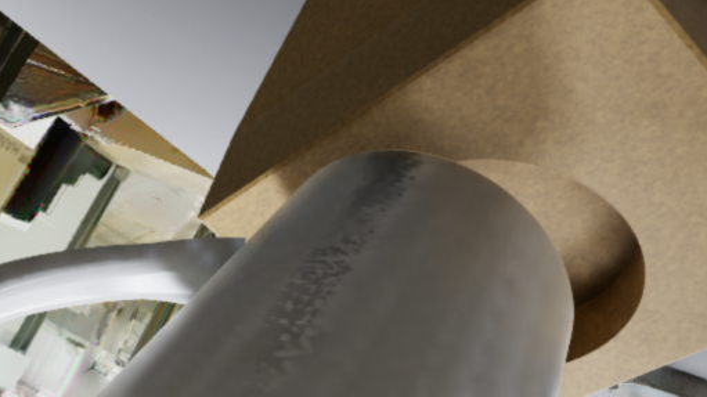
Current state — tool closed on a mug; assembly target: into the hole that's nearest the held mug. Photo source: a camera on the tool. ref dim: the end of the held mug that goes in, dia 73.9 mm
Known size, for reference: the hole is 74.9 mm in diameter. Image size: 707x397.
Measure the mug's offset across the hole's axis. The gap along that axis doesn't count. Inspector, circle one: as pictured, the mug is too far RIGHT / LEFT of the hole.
Left

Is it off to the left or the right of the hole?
left

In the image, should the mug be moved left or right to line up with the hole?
Right

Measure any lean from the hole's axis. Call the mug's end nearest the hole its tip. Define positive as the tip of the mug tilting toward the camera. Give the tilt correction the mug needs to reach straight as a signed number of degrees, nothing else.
6

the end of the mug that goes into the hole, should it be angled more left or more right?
left

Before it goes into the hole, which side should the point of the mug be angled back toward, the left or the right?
It should be angled back toward the left.

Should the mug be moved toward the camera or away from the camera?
away from the camera
